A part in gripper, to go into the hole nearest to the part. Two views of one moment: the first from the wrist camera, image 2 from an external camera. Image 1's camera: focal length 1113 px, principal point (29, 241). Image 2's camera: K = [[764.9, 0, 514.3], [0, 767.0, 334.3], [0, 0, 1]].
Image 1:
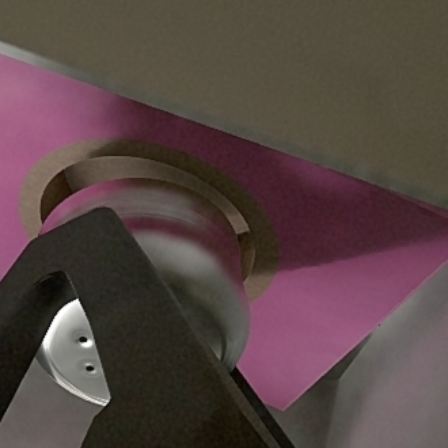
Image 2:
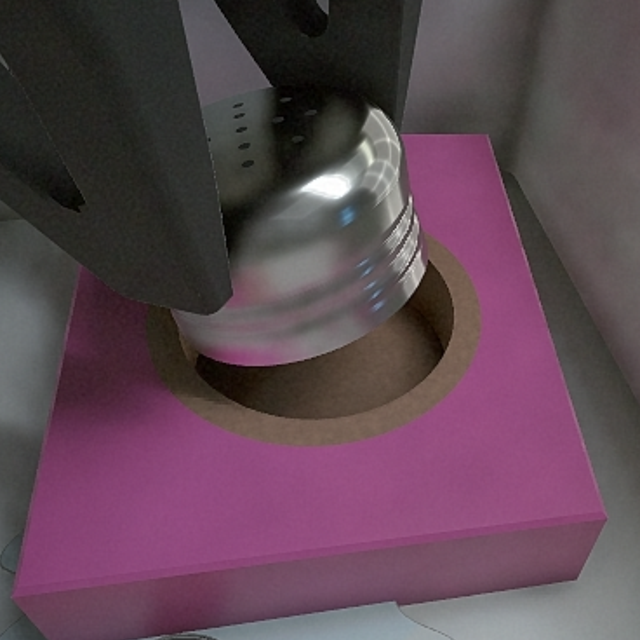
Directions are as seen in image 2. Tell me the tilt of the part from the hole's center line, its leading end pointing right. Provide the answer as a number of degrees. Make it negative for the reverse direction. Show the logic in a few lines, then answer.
Leading end at (304, 276)
20 mm back along its center line: (247, 139)
If it were straight, that would be at (294, 150)
The difference has a component of 47.8 px left
At about 9.21 px/mm, that's 47.8 / 9.21 = 5.2 mm
Its tail end leans asin(5.2 / 20) = 15° that way, so its leading end points right
Answer: +15

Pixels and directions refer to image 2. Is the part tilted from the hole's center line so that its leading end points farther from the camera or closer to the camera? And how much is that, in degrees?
10 degrees closer
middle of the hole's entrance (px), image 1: (144, 235)
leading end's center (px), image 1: (136, 259)
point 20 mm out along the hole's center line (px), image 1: (111, 329)
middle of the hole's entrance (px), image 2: (321, 308)
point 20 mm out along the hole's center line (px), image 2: (314, 195)
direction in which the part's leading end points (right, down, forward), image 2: [0.15, 0.73, 0.67]
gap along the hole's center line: 6.7 mm
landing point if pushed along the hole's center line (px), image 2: (307, 310)
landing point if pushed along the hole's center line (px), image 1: (147, 229)

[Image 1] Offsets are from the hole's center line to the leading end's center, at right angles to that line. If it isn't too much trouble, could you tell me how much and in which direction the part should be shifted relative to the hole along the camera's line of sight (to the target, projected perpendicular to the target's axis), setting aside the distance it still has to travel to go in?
1.9 mm away from the camera

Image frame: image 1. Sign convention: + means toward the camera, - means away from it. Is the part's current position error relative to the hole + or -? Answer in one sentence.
The error is +.

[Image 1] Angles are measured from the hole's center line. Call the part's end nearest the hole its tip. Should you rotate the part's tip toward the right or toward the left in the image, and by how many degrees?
Toward the right, 12°

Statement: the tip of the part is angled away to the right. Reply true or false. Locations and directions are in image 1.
false
